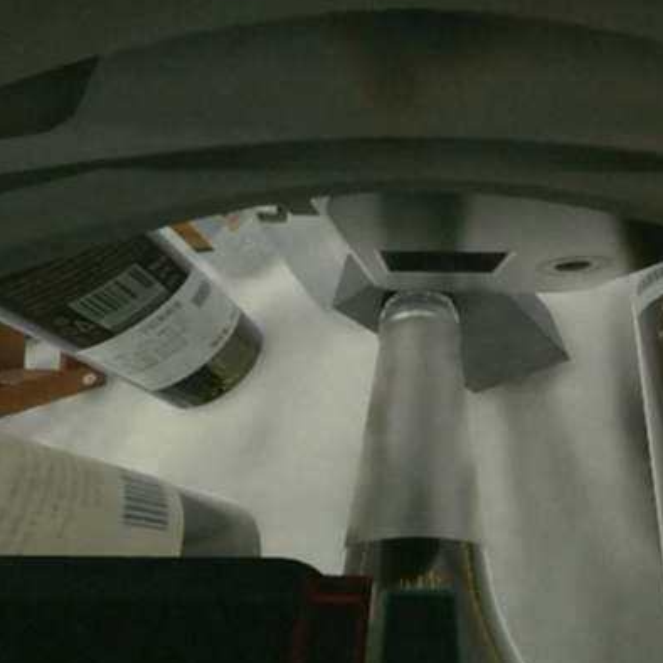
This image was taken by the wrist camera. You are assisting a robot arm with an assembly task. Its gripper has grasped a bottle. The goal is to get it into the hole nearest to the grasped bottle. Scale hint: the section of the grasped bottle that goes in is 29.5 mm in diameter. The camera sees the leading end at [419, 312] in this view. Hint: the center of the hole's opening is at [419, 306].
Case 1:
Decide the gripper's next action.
Swing the bottle's back end 5 degrees away from the camera, pivoting on its leading end. Then push it straight in.
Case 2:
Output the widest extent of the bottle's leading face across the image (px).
70 px
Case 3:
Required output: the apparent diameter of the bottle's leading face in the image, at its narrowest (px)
49 px
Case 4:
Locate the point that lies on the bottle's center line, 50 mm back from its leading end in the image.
[417, 456]
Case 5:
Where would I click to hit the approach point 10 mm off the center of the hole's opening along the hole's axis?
[418, 327]
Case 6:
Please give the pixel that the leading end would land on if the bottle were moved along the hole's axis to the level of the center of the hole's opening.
[419, 306]
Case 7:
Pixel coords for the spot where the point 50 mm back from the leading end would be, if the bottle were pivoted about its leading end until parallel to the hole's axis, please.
[419, 461]
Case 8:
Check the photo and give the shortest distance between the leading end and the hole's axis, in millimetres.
0.3 mm
